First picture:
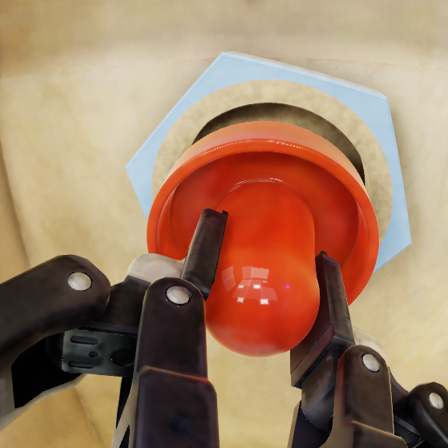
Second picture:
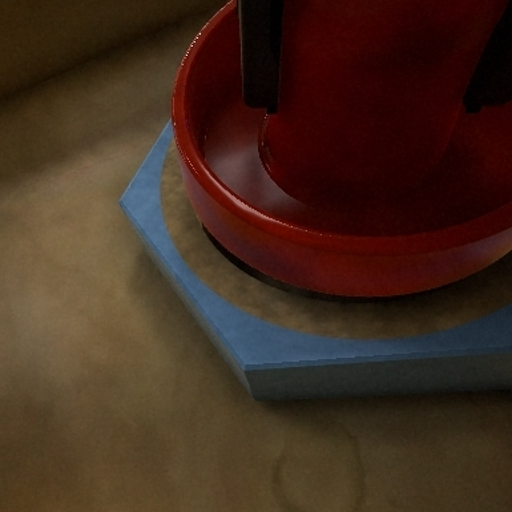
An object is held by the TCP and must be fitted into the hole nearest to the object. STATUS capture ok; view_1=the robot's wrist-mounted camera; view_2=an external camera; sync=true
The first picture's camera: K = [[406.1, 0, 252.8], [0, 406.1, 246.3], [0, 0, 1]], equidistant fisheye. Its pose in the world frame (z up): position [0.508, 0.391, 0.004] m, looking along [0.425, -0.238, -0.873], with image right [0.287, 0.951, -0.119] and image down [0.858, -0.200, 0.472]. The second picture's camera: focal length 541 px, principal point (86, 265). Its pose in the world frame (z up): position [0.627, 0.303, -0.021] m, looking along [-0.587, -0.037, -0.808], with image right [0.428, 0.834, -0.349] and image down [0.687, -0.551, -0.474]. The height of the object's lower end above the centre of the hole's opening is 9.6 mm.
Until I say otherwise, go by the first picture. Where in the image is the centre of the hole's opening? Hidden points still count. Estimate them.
(269, 204)
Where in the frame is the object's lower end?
(263, 222)
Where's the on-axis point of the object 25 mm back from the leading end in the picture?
(261, 264)
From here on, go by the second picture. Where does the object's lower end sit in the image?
(350, 143)
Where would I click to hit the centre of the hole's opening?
(347, 159)
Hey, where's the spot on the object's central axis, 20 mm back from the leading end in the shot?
(365, 78)
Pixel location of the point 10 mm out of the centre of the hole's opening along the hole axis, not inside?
(349, 131)
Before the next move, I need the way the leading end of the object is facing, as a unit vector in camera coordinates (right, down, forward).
[0.28, 0.42, 0.86]
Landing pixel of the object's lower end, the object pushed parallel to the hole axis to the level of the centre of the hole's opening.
(348, 170)
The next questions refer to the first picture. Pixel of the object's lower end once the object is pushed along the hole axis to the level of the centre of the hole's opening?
(266, 211)
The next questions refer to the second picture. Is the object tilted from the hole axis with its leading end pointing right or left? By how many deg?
5° left
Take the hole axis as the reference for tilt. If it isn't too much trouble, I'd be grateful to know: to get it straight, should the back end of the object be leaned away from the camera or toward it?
Away
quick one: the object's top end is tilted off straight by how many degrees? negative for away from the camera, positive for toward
+3°
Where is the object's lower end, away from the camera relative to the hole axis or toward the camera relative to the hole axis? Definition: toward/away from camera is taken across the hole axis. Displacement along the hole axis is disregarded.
toward
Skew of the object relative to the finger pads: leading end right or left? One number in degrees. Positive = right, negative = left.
0
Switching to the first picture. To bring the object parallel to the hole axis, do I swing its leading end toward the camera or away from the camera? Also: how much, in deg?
4° away
